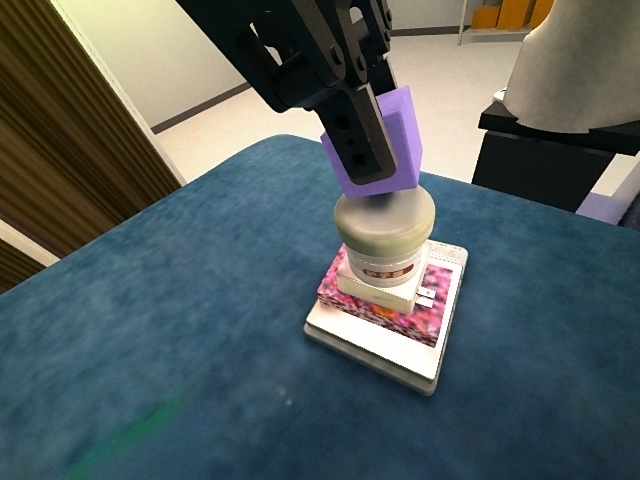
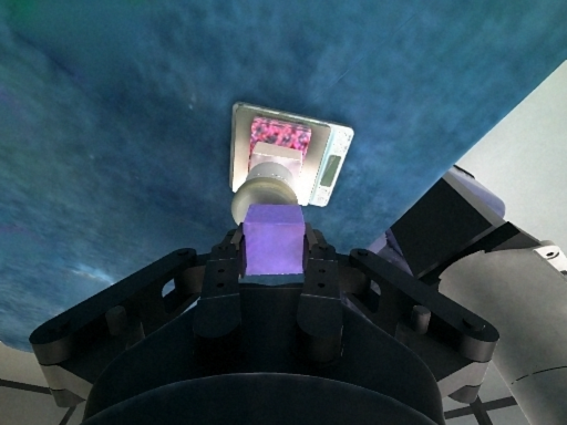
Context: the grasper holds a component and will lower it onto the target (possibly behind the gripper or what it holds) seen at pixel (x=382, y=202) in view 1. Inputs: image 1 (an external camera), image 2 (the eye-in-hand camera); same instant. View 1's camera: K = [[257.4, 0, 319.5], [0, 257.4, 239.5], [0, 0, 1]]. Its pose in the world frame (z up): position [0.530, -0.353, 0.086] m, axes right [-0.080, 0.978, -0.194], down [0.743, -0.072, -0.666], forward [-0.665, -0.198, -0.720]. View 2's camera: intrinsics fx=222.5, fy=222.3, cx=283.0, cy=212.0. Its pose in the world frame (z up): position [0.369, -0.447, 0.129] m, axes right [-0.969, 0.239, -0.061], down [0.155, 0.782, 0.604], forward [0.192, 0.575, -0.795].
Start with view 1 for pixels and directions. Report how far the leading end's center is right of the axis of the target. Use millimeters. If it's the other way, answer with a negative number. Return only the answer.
2.2

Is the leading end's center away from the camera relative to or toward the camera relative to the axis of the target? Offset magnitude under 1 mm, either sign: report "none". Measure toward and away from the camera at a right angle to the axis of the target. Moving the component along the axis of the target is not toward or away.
away

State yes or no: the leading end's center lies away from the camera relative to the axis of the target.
yes

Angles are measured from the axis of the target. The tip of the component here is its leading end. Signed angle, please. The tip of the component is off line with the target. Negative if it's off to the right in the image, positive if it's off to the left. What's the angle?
-14°

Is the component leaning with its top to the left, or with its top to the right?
Top to the left

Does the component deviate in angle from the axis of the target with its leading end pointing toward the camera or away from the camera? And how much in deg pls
7° toward

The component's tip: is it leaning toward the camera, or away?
toward
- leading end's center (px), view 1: (385, 175)
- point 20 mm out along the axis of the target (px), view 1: (381, 170)
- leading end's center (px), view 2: (275, 225)
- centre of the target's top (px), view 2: (264, 216)
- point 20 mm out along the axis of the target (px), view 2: (260, 233)
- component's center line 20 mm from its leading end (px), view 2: (275, 238)
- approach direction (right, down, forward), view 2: [0.06, -0.60, 0.80]
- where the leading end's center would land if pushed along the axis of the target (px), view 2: (276, 217)
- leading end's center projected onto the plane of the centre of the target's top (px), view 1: (385, 190)
